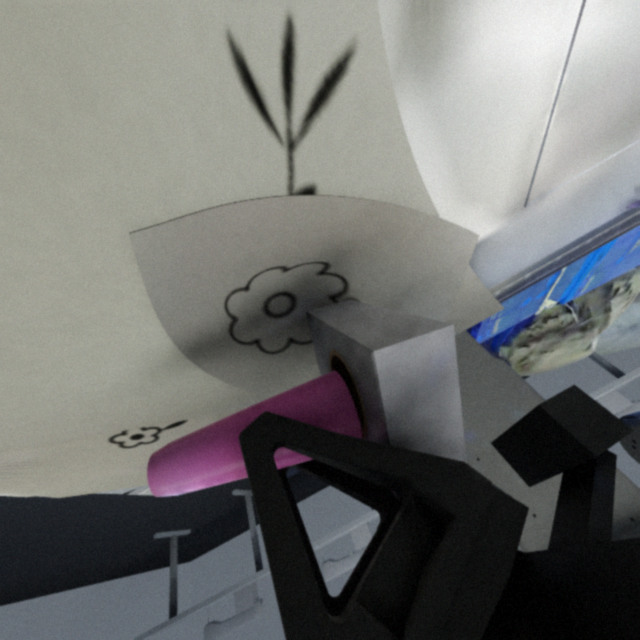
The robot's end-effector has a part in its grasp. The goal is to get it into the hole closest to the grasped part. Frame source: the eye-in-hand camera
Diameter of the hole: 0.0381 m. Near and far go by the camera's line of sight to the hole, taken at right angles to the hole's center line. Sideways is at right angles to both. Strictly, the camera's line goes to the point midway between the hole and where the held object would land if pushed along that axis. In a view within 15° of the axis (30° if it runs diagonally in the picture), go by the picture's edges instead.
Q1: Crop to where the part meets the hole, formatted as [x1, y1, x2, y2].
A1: [150, 250, 460, 560]
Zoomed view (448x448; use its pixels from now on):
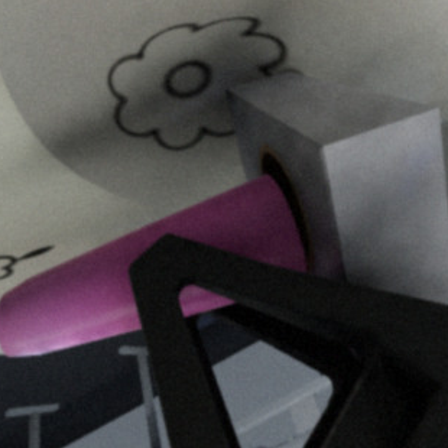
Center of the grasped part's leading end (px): (282, 226)
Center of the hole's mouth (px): (283, 205)
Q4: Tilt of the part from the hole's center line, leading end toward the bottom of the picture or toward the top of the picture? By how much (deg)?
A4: 1 degree down
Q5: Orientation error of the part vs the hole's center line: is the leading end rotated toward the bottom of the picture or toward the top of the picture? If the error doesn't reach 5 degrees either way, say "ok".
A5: ok
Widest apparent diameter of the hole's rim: 117 px
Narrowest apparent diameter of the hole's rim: 28 px
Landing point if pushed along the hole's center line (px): (290, 223)
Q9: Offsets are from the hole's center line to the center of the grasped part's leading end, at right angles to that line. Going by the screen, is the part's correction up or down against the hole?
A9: The correction is up on the screen.
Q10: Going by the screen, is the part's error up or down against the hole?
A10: The error is down on the screen.
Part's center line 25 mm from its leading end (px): (211, 252)
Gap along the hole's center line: 3 mm
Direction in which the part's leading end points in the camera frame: [0.94, -0.25, 0.23]
